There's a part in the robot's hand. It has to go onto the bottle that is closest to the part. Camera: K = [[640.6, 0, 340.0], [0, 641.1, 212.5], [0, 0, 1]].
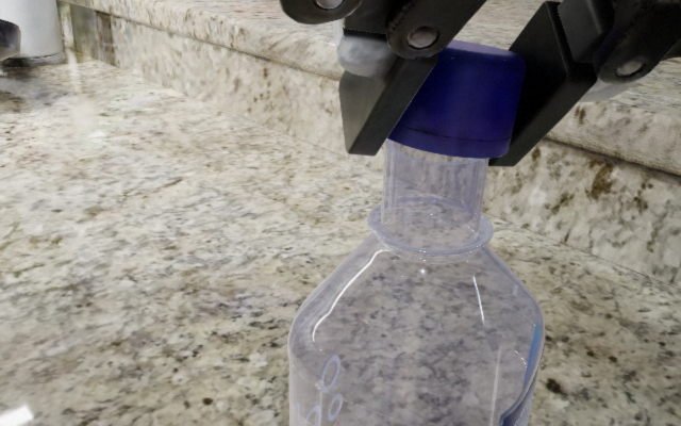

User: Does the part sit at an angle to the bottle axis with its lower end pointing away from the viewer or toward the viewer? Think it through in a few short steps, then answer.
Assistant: If it were straight, the part would be seen about 72° from end-on
It's seen about 77° from end-on
Its tail end leans 77 - 72 = 5° away from the viewer, so its lower end points toward the viewer
=> toward
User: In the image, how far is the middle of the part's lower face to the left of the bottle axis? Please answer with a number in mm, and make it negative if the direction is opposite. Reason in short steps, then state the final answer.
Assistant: Lower end at (441, 138), bottle at (437, 146)
Gap along the axis ≈ 2.8 mm
Pushed straight on, it lands at (440, 150)
Its miss has a component of 3.7 px to the right
Scale that way ≈ 4.18 px/mm
Offset = 3.7 / 4.18 = 0.9 mm
=> -0.9
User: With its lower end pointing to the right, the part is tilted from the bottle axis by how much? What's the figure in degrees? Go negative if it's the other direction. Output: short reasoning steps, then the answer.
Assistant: Lower end at (441, 138)
20 mm back along its center line: (458, 53)
If it were straight, that would be at (450, 53)
The difference has a component of 8.6 px to the right
At about 4.48 px/mm, that's 8.6 / 4.48 = 1.9 mm
Its tail end leans asin(1.9 / 20) = 5° that way, so its lower end points to the left
=> -5
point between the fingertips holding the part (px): (426, 129)
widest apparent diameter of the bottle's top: 105 px
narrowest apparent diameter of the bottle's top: 34 px
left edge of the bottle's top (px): (385, 141)
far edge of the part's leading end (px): (442, 125)
